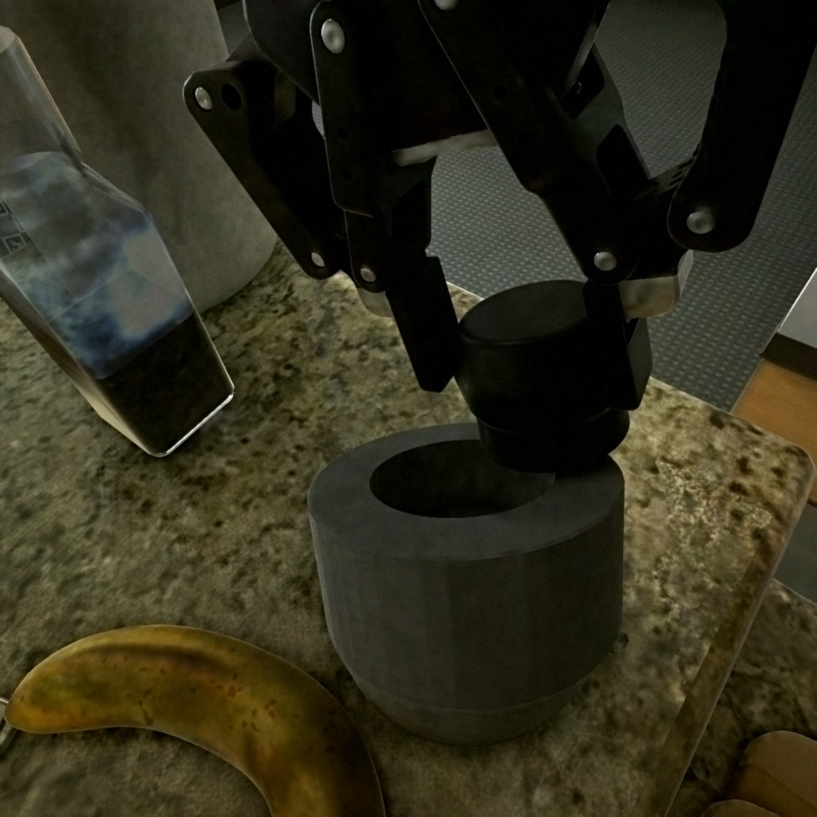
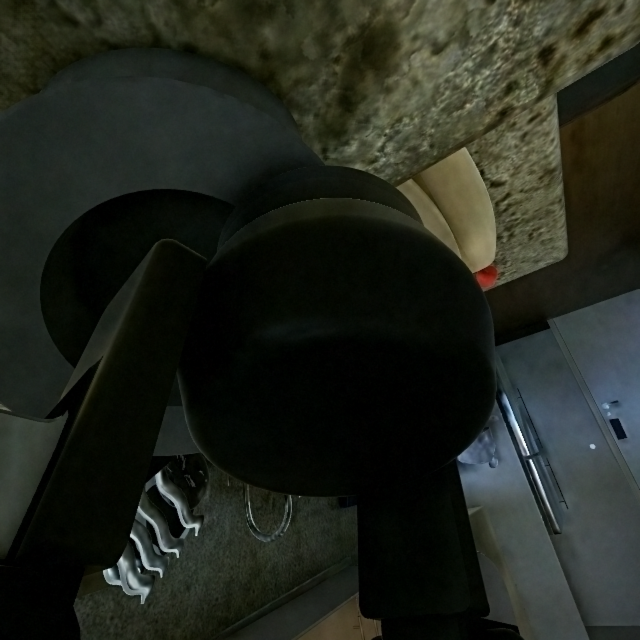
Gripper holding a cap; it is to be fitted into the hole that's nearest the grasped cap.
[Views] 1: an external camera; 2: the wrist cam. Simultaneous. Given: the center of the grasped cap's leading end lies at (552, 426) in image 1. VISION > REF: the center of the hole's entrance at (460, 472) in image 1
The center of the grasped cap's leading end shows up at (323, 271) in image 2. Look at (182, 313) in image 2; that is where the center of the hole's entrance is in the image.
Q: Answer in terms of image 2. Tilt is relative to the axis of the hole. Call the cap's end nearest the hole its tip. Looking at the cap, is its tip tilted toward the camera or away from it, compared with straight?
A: toward
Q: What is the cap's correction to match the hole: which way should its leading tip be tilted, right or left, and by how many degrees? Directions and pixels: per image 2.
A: Left, 14 degrees
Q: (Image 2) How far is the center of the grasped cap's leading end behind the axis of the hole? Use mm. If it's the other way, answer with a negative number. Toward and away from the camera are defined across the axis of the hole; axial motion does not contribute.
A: -4.7
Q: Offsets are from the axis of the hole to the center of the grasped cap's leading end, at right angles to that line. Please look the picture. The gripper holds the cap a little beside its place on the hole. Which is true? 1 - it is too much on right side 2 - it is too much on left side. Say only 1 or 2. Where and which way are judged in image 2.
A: 1
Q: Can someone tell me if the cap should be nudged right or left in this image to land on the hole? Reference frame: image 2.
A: It should be nudged left.
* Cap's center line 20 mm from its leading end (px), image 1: (542, 374)
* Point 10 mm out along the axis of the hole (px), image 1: (458, 442)
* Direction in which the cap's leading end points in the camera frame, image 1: [0.28, 0.82, 0.49]
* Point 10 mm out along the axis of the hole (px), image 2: (181, 334)
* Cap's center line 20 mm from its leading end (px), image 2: (330, 330)
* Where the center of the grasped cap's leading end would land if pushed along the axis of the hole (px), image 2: (314, 259)
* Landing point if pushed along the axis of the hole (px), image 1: (552, 448)
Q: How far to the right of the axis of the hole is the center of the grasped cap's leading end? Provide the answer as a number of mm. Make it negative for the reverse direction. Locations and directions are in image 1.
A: 29.4
